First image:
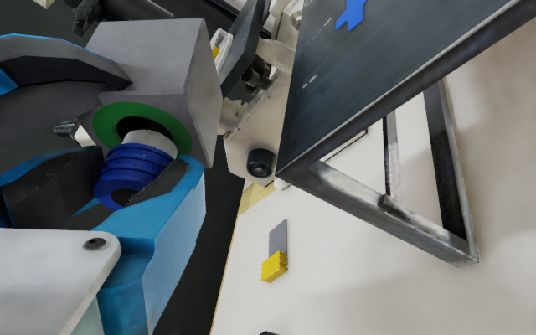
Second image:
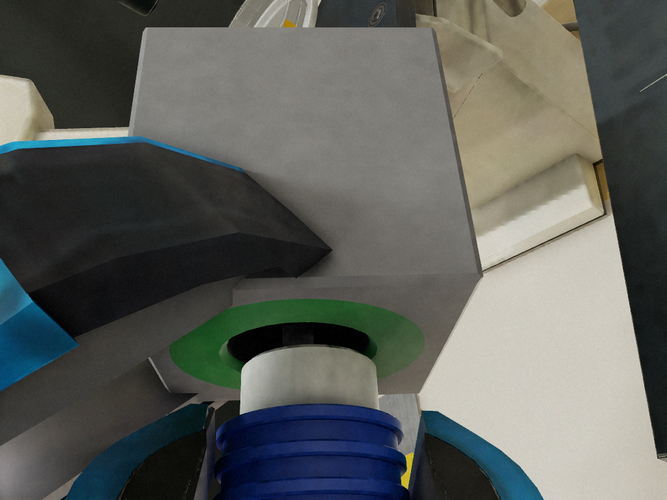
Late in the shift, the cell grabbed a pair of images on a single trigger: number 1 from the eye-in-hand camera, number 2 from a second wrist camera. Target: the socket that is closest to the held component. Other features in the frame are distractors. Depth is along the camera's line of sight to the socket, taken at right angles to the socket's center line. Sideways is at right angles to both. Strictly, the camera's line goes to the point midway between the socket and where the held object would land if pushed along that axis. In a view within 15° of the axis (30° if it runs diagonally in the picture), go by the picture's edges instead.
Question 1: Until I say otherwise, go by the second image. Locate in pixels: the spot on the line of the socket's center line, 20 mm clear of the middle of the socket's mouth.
[301, 441]

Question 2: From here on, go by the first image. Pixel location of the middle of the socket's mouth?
[143, 136]

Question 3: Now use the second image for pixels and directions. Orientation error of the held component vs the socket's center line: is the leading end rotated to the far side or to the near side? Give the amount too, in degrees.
1 deg to the far side

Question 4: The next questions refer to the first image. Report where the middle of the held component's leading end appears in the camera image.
[151, 146]

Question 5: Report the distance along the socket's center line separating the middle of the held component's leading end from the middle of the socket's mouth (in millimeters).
1.3

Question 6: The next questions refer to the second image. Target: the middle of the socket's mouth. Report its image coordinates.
[298, 353]

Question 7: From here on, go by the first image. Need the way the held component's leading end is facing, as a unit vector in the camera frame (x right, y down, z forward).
[0.05, -0.81, 0.59]

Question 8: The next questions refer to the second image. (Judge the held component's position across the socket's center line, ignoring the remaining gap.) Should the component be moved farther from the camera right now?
No

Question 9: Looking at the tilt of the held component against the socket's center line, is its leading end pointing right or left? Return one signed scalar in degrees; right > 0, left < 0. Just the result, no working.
1

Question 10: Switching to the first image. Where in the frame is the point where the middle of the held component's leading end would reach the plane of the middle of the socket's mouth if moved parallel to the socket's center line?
[151, 144]

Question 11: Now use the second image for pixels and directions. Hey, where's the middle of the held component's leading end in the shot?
[308, 368]

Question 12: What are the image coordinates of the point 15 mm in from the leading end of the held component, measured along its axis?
[310, 431]

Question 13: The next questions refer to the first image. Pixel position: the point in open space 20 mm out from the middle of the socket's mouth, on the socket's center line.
[135, 163]

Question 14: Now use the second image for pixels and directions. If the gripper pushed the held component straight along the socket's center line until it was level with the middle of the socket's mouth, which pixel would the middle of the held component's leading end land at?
[308, 363]

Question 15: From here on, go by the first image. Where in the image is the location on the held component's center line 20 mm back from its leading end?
[142, 172]

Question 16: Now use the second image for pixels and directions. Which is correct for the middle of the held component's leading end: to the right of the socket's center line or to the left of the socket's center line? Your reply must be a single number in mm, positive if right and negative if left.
2.4

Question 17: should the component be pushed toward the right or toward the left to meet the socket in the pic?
toward the left
